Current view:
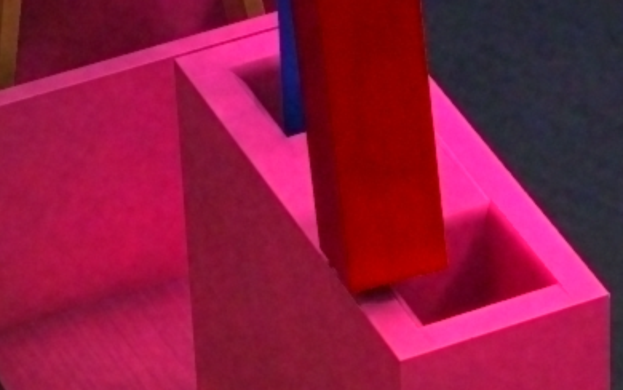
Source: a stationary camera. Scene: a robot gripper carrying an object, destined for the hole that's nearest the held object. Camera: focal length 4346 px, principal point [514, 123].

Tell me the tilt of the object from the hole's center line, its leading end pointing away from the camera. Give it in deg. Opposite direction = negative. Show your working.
Leading end at [383, 259]
30 mm back along its center line: [363, 77]
If it were straight, that would be at [377, 92]
The difference has a component of 18.4 px away from the camera
At about 4.1 px/mm, that's 18.4 / 4.1 = 4.5 mm
Its top leans asin(4.5 / 30) = 9° that way, so its leading end points toward the camera
Answer: -9

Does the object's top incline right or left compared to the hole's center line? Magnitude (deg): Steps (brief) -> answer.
Leading end at [383, 259]
30 mm back along its center line: [363, 77]
If it were straight, that would be at [377, 92]
The difference has a component of 14.0 px left
At about 7.01 px/mm, that's 14.0 / 7.01 = 2.0 mm
Its top leans asin(2.0 / 30) = 4° that way, so its leading end points right
Answer: Left, 4°

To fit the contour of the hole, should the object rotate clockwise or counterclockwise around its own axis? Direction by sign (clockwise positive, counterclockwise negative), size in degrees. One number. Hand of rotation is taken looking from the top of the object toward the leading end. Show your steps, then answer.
Across its leading end, its midline runs from [335, 271] to [431, 246]
Matched to the hole, that would run from [337, 273] to [430, 244]
So it's rolled about 5° clockwise
Answer: -5

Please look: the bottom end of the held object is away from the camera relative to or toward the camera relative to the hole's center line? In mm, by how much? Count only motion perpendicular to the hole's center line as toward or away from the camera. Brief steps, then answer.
Leading end at [383, 259], hole at [454, 262]
Gap along the axis ≈ 3.1 mm
Pushed straight in, it lands at [384, 275]
Its miss has a component of 11.4 px toward the camera
Scale that way ≈ 4.21 px/mm
Offset = 11.4 / 4.21 = 2.7 mm
Answer: Toward, 2.7 mm

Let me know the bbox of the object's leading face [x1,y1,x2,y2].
[319, 224, 449, 294]

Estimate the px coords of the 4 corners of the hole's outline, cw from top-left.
[356, 242], [489, 201], [554, 282], [419, 325]

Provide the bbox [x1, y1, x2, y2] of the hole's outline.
[356, 201, 554, 325]
